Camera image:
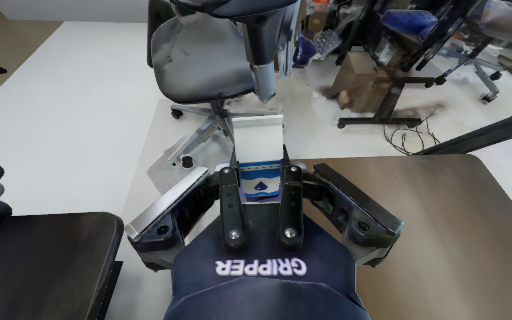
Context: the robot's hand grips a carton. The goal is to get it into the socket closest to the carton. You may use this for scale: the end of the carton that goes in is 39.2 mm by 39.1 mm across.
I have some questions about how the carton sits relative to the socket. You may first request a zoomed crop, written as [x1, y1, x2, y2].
[160, 60, 330, 230]
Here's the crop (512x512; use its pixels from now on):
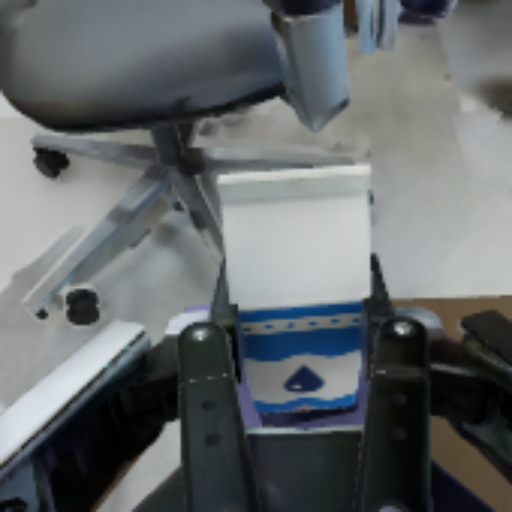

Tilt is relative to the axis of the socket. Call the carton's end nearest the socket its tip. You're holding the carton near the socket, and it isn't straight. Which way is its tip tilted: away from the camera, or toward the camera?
toward

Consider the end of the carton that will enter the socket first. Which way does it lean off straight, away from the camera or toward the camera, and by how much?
Toward the camera, 2.9°

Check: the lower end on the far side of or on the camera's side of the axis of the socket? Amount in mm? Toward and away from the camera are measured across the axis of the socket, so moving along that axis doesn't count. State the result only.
camera's side, 2.0 mm

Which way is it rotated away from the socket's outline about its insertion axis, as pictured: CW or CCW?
CW

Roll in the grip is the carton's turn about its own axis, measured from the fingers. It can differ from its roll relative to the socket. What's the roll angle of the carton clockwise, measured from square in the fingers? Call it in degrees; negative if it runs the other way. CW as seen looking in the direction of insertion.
-2.9

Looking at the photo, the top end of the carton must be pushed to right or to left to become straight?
right

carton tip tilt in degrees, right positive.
4.4
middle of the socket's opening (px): (301, 374)
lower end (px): (302, 367)
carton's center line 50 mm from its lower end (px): (299, 299)
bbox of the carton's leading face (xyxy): [255, 324, 354, 415]
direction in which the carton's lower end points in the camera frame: [0.04, 0.55, 0.84]

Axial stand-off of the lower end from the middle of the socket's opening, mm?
Can't tell exactly from this far: probably 0 to 16 mm. A closer look would settle it.
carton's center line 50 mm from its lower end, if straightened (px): (310, 307)
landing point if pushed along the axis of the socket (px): (301, 379)
